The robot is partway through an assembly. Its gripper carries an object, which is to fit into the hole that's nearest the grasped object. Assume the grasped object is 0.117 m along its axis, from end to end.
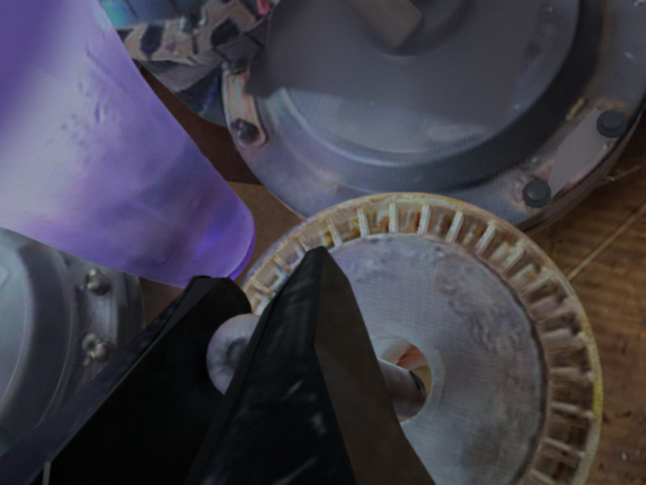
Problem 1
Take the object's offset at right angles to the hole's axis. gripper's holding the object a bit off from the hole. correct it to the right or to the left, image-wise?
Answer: to the left
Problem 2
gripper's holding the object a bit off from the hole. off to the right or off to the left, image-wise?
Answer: to the right
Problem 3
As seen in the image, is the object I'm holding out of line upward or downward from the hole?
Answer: downward
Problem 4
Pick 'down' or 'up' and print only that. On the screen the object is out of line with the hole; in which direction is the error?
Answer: down
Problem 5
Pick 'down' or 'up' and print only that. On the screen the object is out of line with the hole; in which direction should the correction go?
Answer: up
